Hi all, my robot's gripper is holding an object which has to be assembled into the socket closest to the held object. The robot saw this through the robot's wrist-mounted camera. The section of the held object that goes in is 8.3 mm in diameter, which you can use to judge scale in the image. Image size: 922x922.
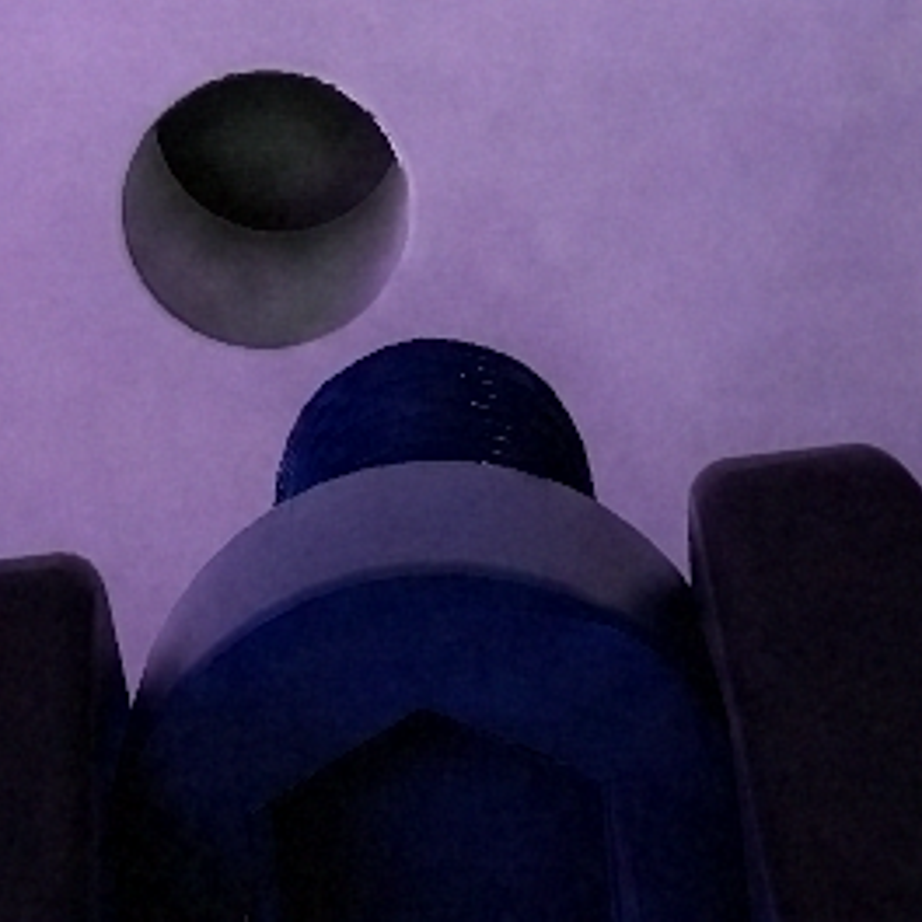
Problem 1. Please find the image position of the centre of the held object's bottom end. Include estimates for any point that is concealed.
[434, 486]
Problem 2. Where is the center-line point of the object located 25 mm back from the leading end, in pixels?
[425, 823]
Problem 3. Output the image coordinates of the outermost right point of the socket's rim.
[408, 216]
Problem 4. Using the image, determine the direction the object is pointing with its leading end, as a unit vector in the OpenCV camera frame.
[-0.04, -0.08, 1.00]
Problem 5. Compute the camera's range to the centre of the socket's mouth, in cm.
11.9 cm
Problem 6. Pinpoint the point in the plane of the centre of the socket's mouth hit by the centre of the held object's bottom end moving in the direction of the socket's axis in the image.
[426, 256]
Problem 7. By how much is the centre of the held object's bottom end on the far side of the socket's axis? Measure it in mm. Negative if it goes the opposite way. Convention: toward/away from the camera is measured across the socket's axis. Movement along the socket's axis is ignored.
+1.3
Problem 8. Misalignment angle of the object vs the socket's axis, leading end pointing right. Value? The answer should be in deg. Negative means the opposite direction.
+1.3
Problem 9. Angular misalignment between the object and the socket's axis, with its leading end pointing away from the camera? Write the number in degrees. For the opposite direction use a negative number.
+4.1
